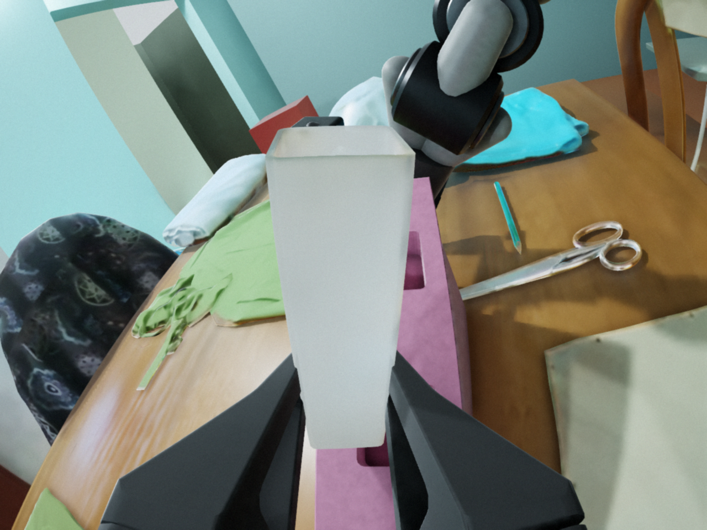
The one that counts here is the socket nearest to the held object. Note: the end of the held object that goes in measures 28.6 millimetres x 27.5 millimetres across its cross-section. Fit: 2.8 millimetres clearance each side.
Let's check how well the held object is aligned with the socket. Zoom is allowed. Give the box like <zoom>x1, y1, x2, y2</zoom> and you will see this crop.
<zoom>140, 100, 570, 530</zoom>
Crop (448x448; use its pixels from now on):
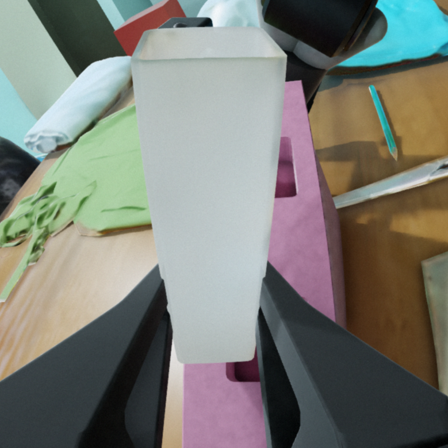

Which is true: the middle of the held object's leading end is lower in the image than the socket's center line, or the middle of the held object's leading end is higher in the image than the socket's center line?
Higher

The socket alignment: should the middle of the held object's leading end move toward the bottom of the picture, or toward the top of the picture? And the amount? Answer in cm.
0.29 cm down

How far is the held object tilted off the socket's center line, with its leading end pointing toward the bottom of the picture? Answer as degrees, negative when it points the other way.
24.1

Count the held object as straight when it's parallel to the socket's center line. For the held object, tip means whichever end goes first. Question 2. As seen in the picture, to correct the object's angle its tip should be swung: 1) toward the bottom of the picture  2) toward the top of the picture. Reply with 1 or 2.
2

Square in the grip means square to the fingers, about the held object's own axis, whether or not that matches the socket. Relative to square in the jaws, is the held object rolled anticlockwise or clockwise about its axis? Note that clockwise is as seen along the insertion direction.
Anticlockwise

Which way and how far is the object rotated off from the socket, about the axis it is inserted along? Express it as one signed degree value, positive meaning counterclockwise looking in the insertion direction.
+7.1°

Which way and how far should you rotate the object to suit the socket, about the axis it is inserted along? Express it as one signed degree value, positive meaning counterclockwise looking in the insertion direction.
-7.1°

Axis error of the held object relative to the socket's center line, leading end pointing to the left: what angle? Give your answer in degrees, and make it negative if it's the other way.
9.6

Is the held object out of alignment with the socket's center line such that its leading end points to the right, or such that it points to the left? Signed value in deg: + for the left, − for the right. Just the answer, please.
9.6

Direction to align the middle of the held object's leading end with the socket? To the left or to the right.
Right

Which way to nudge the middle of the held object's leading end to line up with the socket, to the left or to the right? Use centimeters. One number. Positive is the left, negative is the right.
-1.97
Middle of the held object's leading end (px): [213, 331]
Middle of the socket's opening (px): [268, 339]
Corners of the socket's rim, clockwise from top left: [225, 299], [308, 294], [313, 379], [225, 383]
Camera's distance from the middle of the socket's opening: 14.9 cm
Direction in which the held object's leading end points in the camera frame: [0.00, 0.83, 0.56]
